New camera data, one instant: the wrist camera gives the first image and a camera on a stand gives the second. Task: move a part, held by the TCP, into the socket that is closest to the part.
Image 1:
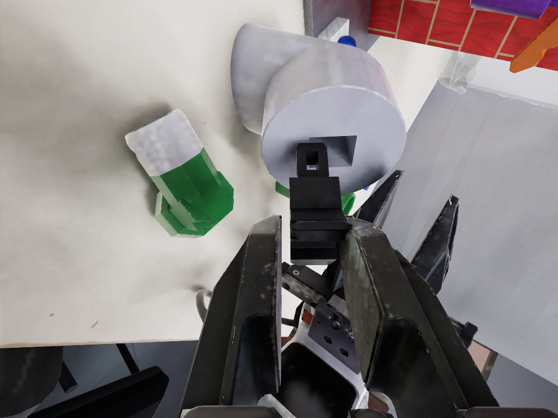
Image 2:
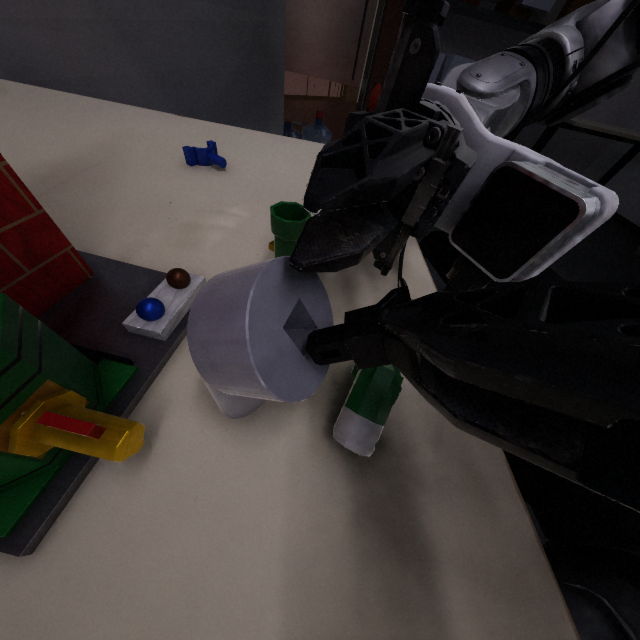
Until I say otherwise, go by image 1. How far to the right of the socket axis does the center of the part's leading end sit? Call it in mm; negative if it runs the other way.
-8
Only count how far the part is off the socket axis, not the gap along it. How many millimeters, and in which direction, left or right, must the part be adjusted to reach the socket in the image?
8 mm, right
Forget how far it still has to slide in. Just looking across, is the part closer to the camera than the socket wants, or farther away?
closer
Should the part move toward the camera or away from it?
away
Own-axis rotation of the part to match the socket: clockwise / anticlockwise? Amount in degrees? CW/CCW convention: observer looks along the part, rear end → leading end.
2.3° anticlockwise
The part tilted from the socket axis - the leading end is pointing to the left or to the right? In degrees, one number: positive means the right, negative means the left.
1.2
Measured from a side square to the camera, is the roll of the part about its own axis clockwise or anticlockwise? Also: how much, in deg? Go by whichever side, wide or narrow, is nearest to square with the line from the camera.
5.4° clockwise
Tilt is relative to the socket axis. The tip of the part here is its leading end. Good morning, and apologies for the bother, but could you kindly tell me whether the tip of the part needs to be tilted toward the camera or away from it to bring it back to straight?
Away
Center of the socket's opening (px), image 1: (331, 152)
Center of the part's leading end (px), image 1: (310, 148)
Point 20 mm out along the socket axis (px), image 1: (335, 187)
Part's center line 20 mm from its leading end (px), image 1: (312, 191)
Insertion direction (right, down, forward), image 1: [0.02, -0.80, 0.60]
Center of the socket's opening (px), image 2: (302, 328)
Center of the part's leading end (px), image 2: (311, 349)
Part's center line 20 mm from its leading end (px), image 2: (355, 339)
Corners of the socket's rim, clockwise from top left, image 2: (299, 297), (317, 328), (305, 358), (282, 327)
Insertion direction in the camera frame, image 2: [-0.86, 0.07, 0.50]
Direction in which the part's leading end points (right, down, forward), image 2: [-0.91, 0.23, 0.35]
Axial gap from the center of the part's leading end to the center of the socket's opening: 2 mm
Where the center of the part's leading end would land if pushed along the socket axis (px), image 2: (307, 349)
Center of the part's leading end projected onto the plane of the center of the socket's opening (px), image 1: (310, 145)
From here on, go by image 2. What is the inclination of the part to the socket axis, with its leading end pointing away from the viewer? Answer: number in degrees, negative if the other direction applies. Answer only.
-8.6
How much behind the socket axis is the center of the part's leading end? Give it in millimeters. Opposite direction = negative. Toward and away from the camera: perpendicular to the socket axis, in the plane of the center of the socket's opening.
4
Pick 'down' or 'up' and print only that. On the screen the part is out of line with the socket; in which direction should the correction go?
up
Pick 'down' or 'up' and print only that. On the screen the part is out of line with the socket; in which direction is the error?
down
